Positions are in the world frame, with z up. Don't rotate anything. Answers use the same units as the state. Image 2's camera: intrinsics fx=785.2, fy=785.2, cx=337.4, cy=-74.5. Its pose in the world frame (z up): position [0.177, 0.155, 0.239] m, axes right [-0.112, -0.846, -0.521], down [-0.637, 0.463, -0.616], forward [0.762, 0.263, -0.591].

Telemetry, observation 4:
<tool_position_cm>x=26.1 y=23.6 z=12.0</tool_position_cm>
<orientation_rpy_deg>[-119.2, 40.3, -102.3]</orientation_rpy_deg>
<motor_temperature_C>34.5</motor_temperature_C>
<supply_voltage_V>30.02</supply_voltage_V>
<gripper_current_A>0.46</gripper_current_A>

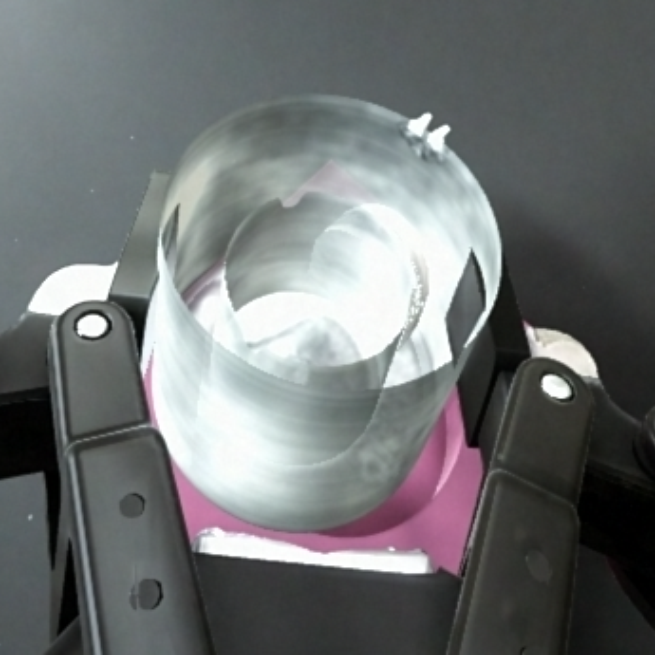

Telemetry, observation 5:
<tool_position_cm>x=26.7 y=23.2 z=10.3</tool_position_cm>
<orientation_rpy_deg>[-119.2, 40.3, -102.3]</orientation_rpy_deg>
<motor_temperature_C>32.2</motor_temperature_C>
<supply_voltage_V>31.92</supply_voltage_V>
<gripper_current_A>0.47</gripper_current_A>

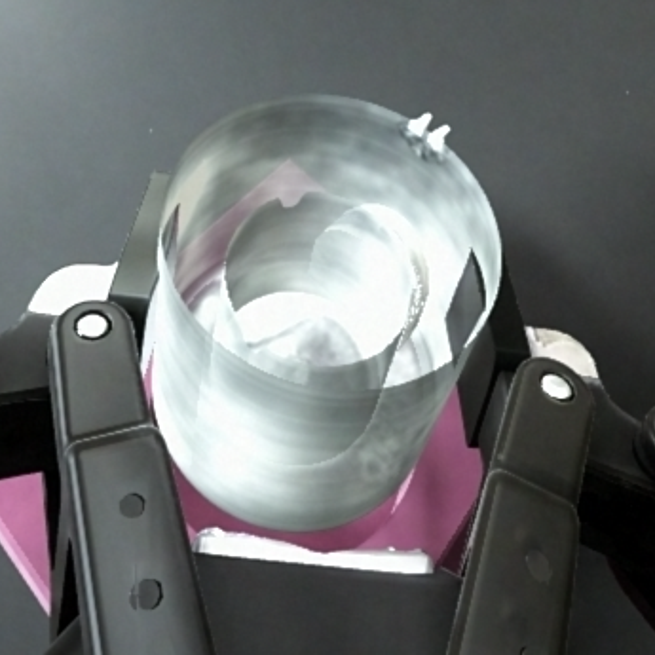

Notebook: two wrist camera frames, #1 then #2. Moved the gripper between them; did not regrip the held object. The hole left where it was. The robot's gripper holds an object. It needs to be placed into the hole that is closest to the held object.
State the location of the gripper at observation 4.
x=26.1 y=23.6 z=12.0
